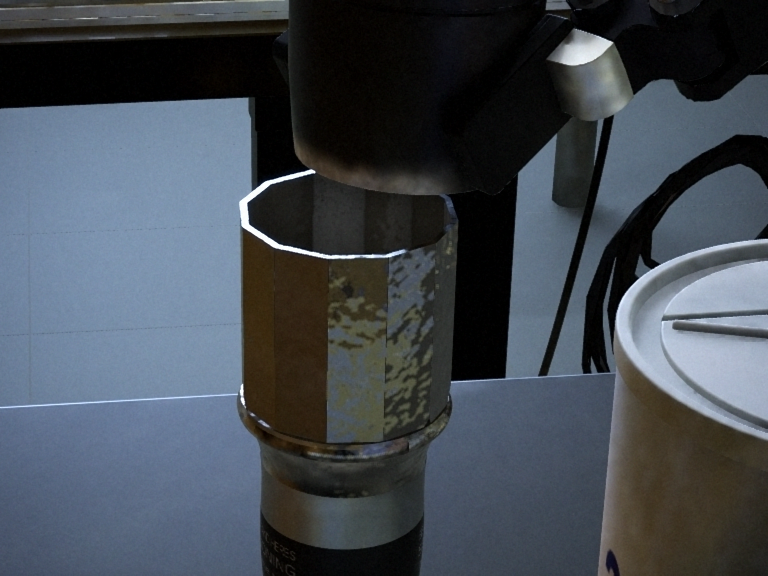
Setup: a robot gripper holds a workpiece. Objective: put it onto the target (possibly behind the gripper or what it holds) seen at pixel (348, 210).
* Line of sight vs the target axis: 65 deg

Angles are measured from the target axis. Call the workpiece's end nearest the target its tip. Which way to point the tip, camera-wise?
Away from the camera.
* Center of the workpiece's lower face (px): (403,158)
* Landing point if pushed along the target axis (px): (402,188)
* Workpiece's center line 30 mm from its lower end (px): (413,33)

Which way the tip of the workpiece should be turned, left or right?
It should be turned to the right.
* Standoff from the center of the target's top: 7.6 mm

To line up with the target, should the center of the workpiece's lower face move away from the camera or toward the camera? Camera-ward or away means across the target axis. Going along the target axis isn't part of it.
Toward

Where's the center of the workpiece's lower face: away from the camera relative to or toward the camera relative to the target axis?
Away
